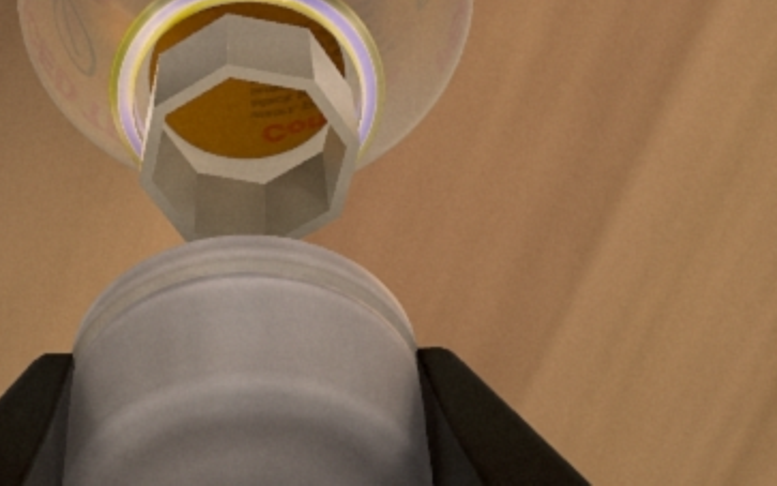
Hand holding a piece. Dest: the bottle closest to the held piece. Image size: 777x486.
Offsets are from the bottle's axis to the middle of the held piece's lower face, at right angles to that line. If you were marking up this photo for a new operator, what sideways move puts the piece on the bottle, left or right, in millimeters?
Right, 0.7 mm
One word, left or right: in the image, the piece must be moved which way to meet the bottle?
right
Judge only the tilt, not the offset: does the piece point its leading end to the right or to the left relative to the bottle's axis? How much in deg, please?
left, 1 degree
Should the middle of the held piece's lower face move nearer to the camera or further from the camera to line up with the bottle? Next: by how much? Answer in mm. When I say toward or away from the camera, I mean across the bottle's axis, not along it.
nearer, 2.3 mm
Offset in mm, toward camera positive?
-2.3 mm
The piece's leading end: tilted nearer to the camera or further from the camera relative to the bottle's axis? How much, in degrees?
nearer, 5 degrees
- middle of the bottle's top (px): (248, 163)
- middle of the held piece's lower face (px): (244, 370)
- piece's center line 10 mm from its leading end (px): (247, 463)
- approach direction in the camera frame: [-0.02, -0.39, 0.92]
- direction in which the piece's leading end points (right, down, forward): [-0.03, -0.48, 0.88]
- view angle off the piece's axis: 45 degrees
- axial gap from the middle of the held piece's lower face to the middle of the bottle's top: 30.0 mm
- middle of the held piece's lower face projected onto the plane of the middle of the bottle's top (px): (242, 182)
